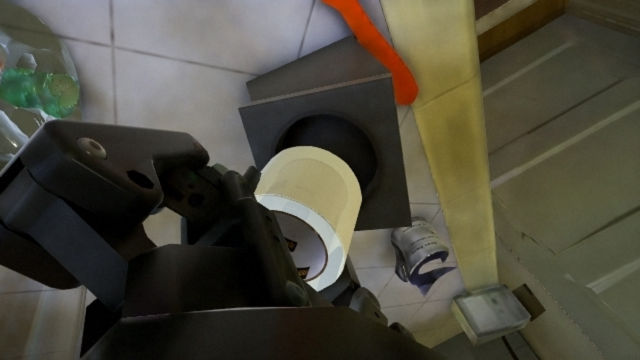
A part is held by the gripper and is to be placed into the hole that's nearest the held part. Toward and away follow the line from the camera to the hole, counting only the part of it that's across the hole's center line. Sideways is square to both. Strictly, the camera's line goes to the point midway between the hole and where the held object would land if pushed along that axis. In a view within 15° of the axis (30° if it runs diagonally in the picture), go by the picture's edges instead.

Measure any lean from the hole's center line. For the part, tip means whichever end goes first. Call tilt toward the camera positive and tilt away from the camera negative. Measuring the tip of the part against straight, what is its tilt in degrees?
+8°
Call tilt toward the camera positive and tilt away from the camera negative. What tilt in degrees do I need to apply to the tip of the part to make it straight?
-8°
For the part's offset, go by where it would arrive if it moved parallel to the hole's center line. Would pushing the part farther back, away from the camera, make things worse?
Yes
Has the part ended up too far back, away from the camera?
Yes
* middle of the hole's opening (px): (324, 165)
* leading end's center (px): (311, 191)
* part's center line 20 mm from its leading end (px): (300, 212)
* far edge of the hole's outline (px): (303, 205)
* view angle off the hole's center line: 24°
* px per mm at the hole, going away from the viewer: 1.6
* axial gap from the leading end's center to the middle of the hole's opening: 7 mm
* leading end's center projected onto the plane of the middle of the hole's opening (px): (313, 186)
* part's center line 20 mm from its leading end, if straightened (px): (302, 208)
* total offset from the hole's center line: 15 mm
